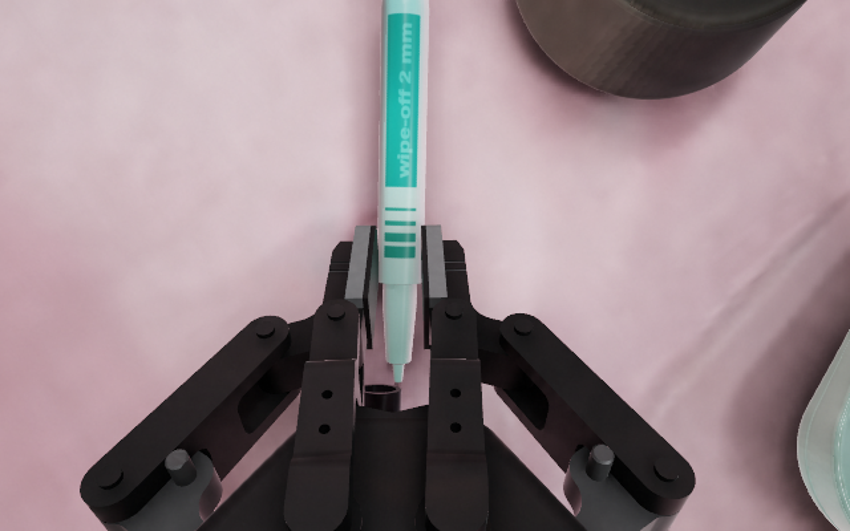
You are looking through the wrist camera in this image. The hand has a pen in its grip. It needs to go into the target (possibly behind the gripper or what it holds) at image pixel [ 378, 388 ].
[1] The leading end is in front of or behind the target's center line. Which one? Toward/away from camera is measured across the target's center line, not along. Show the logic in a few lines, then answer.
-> Leading end at (398,382), target at (378,388)
Gap along the axis ≈ 1.5 mm
Pushed straight in, it lands at (398,386)
Its miss has a component of 2.9 px away from the viewer
Scale that way ≈ 0.62 px/mm
Offset = 2.9 / 0.62 = 4.7 mm
Answer: Behind

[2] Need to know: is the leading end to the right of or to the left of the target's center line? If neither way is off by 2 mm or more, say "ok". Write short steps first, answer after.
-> Leading end at (398,382), target at (378,388)
Gap along the axis ≈ 1.5 mm
Pushed straight in, it lands at (398,386)
Its miss has a component of 19.0 px to the right
Scale that way ≈ 2.79 px/mm
Offset = 19.0 / 2.79 = 6.8 mm
Answer: Right

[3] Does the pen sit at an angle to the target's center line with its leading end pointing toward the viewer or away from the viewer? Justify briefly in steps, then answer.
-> If it were straight, the pen would be seen about 78° from end-on
It's seen about 72° from end-on
Its tail end leans 78 - 72 = 6° toward the viewer, so its leading end points away from the viewer
Answer: Away
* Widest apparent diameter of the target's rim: 34 px
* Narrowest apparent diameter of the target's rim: 8 px
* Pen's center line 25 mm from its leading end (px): (399,314)
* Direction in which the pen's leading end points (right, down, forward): [-0.02, 0.99, 0.11]
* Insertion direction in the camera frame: [-0.03, 1.00, 0.01]
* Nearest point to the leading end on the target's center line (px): (379,384)
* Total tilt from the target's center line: 6°
